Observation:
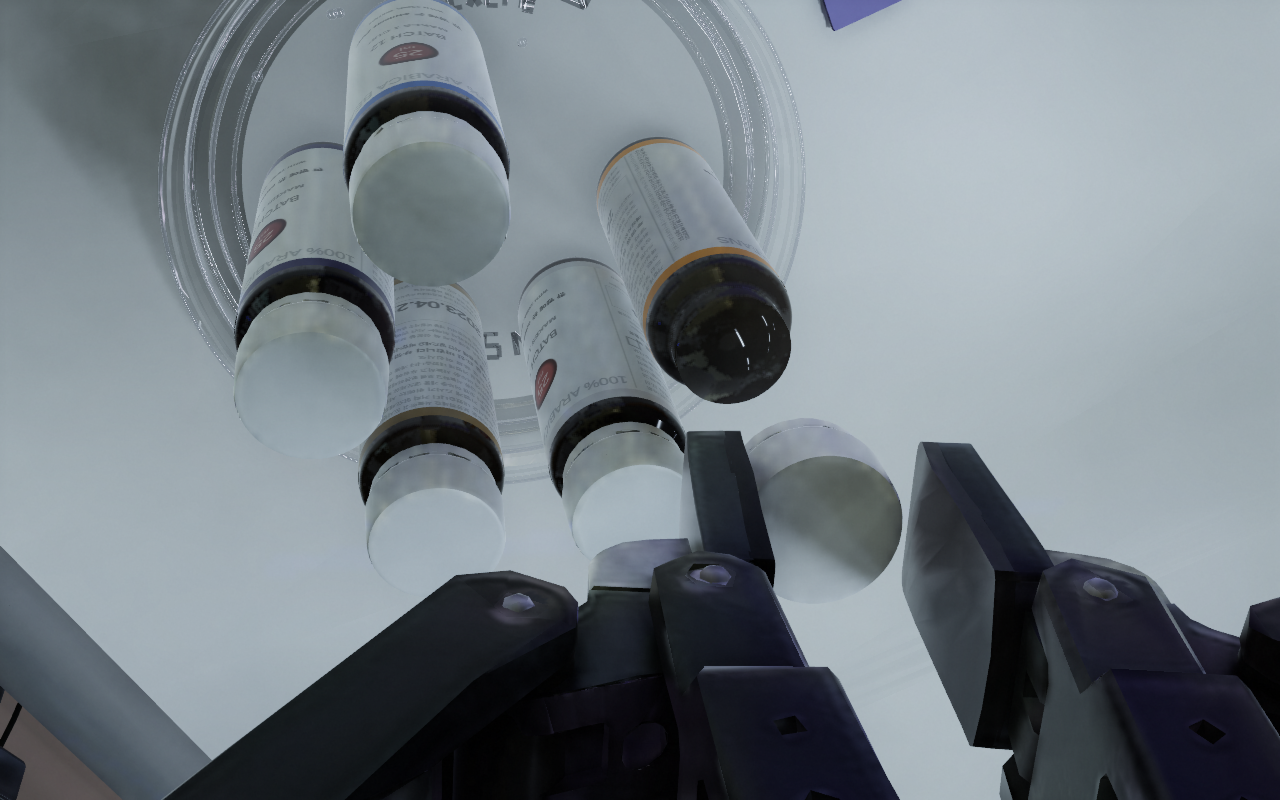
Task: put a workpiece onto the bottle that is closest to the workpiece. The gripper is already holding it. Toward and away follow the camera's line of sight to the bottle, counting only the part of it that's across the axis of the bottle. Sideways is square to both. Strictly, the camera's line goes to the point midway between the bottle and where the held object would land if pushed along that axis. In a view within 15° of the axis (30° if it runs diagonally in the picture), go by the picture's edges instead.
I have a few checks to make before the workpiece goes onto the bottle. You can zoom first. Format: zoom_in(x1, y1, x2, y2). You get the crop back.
zoom_in(520, 240, 970, 690)
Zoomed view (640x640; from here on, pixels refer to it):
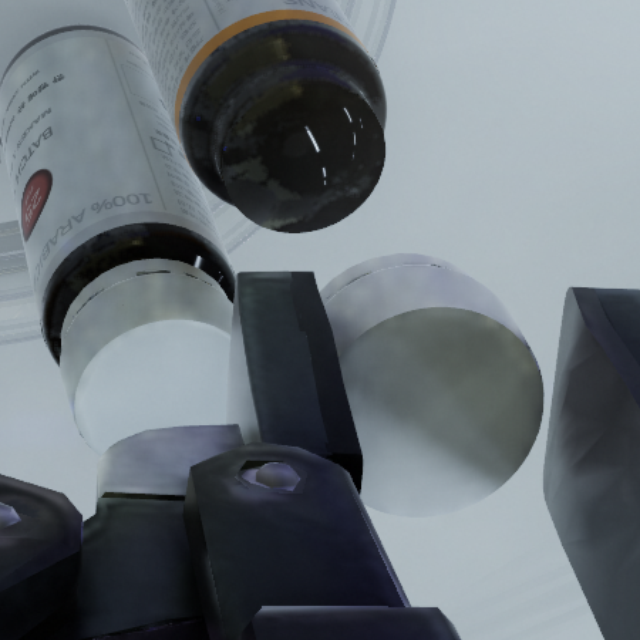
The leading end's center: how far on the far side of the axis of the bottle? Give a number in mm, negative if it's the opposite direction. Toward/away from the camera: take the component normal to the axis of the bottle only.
3.9
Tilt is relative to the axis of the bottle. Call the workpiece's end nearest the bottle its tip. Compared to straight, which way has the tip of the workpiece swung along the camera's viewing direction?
Away from the camera
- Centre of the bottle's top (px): (305, 161)
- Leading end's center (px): (396, 352)
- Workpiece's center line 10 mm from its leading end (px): (421, 398)
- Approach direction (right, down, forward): [-0.17, -0.50, 0.85]
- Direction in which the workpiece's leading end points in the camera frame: [-0.11, -0.35, 0.93]
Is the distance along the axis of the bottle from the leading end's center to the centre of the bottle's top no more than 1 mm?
No
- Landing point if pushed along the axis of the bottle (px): (315, 189)
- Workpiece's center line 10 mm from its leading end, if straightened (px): (426, 413)
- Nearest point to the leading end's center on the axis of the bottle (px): (385, 321)
